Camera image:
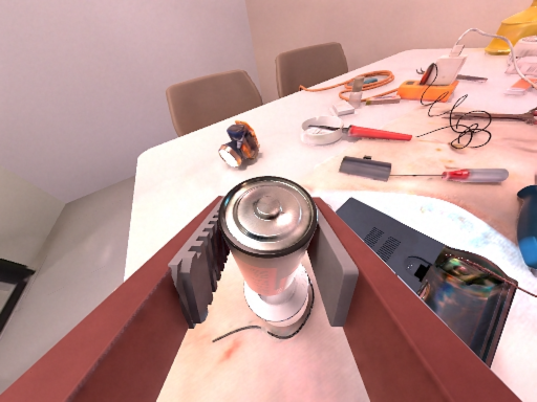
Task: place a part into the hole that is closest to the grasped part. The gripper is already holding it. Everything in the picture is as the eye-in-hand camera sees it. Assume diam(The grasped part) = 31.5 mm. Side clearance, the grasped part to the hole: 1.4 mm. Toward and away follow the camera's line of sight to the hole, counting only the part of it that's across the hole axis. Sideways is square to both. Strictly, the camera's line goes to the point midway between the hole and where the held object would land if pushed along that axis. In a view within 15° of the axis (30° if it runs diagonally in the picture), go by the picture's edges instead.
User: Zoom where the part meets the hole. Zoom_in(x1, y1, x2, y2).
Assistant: zoom_in(160, 190, 340, 370)
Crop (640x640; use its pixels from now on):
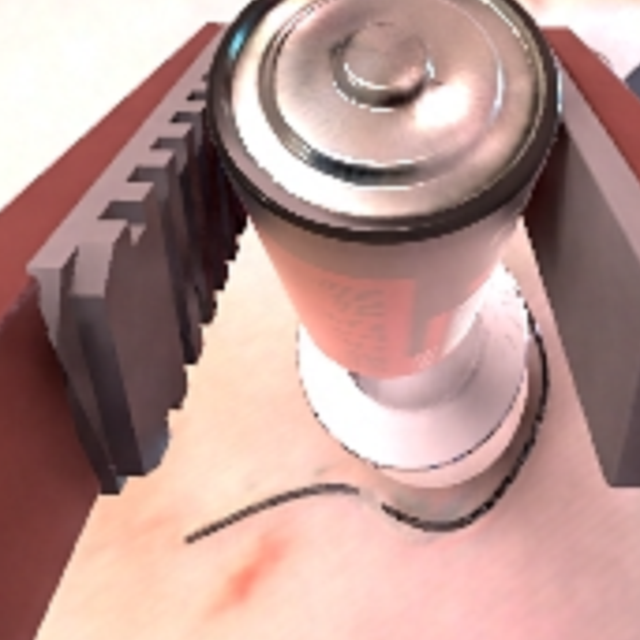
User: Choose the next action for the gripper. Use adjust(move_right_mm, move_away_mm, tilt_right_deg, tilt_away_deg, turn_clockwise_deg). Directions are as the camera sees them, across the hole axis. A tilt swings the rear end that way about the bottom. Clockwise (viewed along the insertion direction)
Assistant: adjust(-0.8, 6.0, -7, 7, 0)
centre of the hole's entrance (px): (408, 326)
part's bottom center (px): (386, 271)
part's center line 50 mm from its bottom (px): (384, 110)
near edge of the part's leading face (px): (431, 367)
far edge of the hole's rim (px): (378, 263)
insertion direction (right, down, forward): [0.17, 0.66, 0.73]
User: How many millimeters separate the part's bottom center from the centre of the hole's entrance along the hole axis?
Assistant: Can't tell exactly at this size: probably 36 to 53 mm. A closer look would settle it.
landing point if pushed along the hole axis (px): (423, 349)
